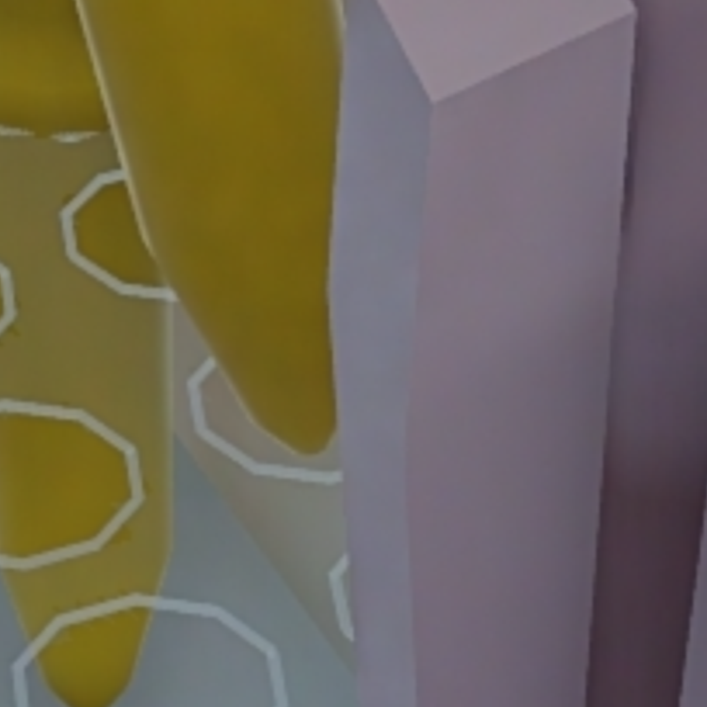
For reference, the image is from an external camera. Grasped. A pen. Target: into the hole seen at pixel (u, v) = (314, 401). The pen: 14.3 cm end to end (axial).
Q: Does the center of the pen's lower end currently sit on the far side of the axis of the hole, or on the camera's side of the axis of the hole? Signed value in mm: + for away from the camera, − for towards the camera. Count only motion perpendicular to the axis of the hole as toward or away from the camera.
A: -6.4
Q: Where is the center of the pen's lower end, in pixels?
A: [311, 441]
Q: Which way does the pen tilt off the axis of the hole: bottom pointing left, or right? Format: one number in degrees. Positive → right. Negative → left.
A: +10
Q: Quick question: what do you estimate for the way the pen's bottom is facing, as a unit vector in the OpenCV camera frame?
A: [0.20, 0.79, 0.57]
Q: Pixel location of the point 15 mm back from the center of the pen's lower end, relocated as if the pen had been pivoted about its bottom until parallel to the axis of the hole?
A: [309, 194]
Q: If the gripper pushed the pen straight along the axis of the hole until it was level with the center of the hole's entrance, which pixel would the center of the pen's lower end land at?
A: [311, 483]
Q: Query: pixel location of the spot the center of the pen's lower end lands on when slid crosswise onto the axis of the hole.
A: [314, 360]
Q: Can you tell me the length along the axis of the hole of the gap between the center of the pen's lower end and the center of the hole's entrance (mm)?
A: 2.7
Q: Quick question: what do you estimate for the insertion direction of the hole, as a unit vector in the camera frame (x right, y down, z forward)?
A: [0.02, 0.81, 0.59]
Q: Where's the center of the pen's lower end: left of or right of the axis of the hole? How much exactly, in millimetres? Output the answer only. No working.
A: 0.2 mm left
